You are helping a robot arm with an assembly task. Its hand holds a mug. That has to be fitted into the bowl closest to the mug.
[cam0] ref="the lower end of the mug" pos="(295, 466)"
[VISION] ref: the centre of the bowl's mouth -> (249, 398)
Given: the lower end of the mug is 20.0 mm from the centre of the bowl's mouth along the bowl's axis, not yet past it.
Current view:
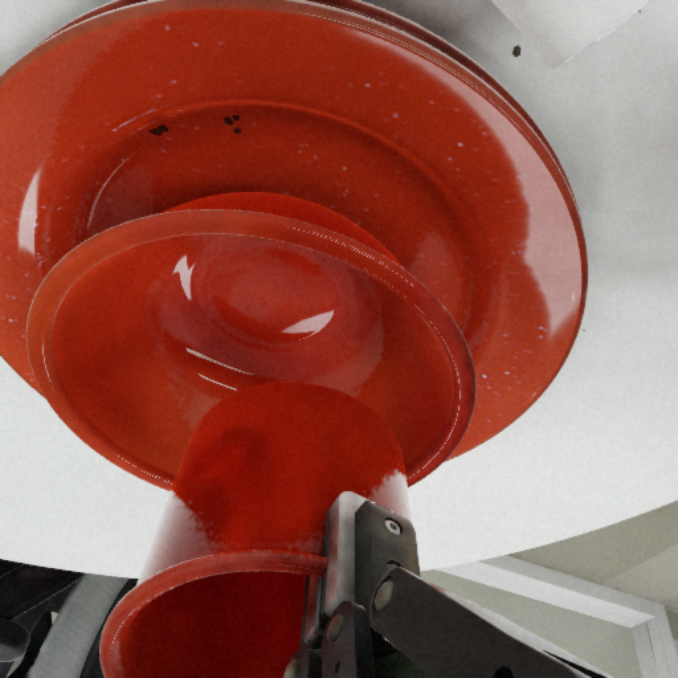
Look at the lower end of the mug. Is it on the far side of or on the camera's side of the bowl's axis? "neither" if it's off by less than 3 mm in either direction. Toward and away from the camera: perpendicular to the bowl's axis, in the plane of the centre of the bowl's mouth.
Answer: far side
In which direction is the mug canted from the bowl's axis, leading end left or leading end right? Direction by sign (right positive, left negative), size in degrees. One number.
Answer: -1
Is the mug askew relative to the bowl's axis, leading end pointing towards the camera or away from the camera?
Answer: away
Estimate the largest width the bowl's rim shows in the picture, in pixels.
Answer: 413
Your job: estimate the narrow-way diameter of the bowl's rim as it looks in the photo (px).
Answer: 262
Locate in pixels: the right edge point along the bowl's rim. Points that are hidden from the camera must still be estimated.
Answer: (446, 431)
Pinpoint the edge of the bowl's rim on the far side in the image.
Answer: (236, 501)
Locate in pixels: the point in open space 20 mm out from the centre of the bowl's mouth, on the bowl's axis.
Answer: (240, 441)
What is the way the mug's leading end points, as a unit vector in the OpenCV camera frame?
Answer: [0.01, -0.53, 0.85]
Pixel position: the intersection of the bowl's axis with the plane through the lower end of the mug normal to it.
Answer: (240, 441)
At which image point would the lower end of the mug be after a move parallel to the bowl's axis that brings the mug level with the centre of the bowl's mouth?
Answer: (301, 422)
